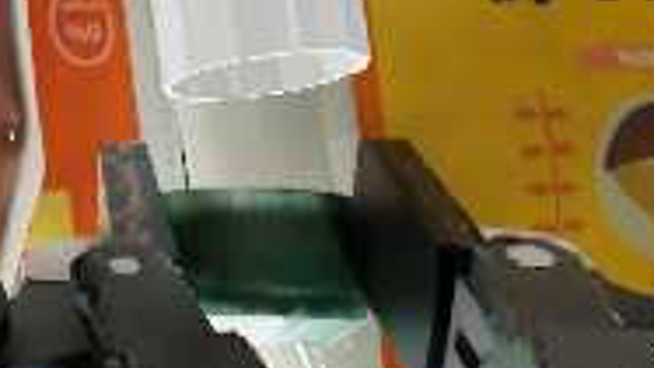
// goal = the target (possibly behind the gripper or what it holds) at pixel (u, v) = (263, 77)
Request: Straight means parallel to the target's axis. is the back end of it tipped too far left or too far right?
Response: left
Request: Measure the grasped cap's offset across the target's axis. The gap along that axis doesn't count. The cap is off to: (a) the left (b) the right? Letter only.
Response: a
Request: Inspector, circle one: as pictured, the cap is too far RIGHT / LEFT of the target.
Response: Left
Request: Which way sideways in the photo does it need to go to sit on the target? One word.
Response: right
